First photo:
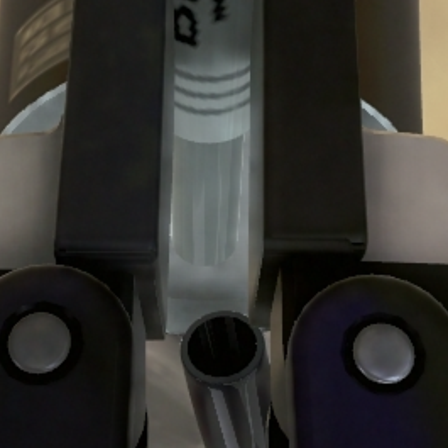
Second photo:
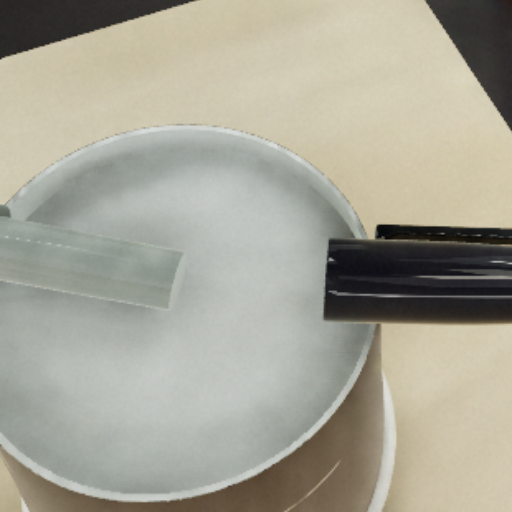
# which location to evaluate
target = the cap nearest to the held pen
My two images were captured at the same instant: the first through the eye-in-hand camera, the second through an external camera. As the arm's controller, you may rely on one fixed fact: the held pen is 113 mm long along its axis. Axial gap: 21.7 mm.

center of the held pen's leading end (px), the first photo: [204, 238]
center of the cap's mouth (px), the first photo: [222, 345]
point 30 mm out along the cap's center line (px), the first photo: [193, 215]
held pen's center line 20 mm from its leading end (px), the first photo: [206, 141]
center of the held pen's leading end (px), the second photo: [178, 280]
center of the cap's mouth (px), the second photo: [325, 279]
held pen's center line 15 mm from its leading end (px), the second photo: [74, 261]
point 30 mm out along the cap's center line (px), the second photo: [115, 273]
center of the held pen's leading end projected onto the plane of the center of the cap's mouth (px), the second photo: [324, 285]
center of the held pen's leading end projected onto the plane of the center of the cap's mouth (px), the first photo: [223, 329]
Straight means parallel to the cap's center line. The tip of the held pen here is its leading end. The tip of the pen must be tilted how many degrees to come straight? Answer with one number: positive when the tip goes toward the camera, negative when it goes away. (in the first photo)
+4.9°
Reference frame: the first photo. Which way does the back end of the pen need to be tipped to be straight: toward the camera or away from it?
The back end needs to be tipped away from the camera.
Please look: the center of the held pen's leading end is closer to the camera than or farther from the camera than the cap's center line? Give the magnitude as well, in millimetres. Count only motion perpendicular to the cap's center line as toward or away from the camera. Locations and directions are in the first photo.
3 mm farther
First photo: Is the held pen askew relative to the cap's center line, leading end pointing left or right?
left
